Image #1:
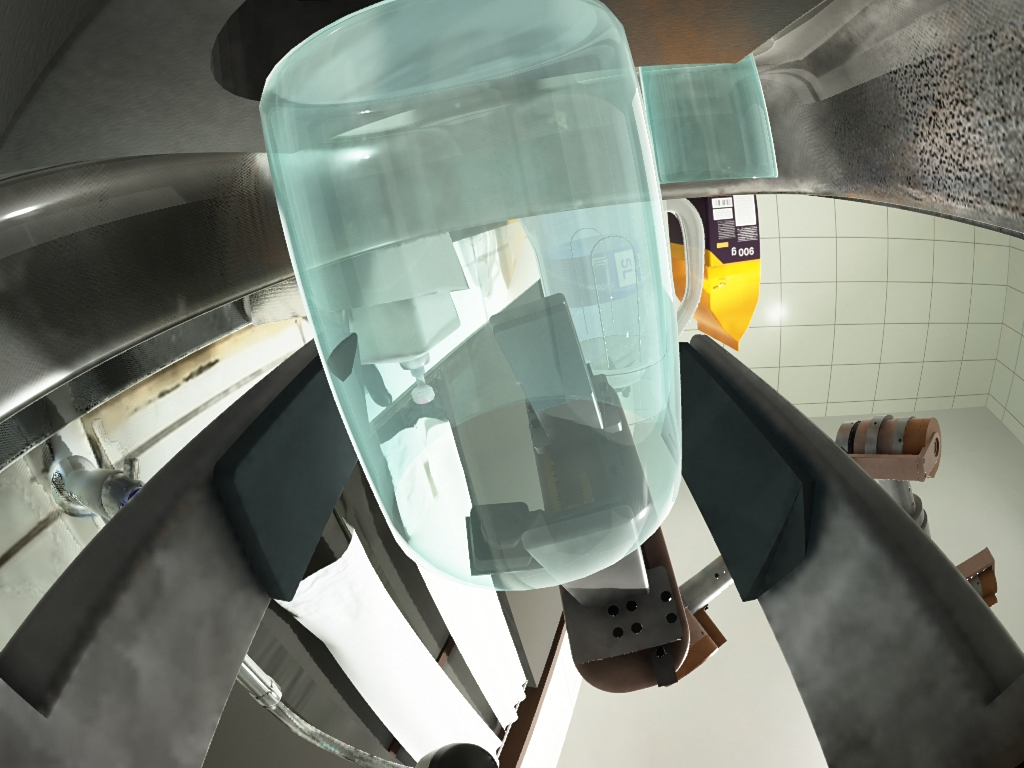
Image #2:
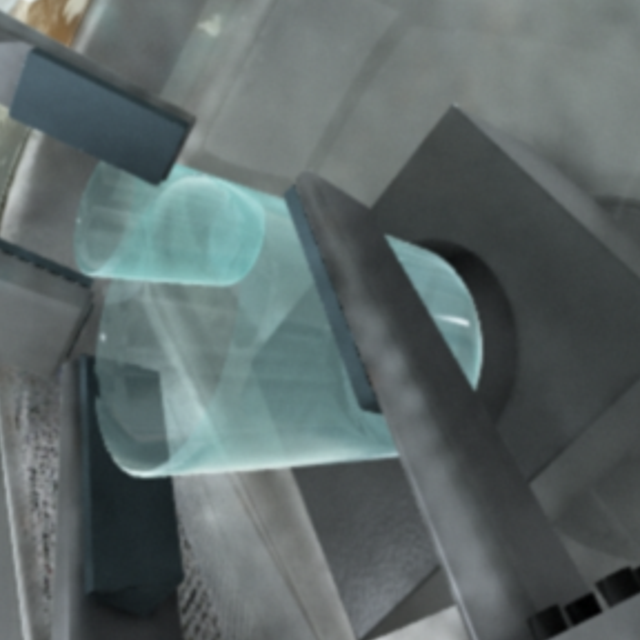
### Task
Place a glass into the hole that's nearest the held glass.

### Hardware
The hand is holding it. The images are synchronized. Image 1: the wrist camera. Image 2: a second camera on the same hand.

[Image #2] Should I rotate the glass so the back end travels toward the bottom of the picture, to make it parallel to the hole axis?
yes
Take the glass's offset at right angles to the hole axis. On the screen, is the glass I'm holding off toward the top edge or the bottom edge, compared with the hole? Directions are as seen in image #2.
bottom
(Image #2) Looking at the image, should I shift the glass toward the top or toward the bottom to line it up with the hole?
Shift it toward the top of the image.
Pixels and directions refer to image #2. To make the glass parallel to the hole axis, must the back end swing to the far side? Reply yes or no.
no
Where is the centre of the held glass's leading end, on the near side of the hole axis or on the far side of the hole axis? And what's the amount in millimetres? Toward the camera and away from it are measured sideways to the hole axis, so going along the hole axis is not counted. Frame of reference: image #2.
4 mm to the far side
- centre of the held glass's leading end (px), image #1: (438, 54)
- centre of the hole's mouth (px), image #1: (403, 36)
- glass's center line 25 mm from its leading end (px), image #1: (473, 215)
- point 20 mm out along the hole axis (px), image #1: (428, 162)
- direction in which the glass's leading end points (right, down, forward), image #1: [-0.19, -0.88, -0.44]
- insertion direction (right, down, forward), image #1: [-0.18, -0.90, -0.39]
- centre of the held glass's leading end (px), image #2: (404, 344)
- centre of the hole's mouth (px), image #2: (426, 339)
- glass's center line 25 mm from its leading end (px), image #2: (335, 335)
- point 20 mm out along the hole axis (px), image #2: (376, 335)
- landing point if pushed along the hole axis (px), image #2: (413, 345)
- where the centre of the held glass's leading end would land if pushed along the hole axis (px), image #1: (433, 31)
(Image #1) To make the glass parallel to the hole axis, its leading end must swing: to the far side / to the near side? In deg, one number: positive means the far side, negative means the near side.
+3
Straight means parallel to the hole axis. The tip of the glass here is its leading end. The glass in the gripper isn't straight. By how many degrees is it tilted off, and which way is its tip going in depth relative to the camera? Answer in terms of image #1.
3°, tip toward the camera
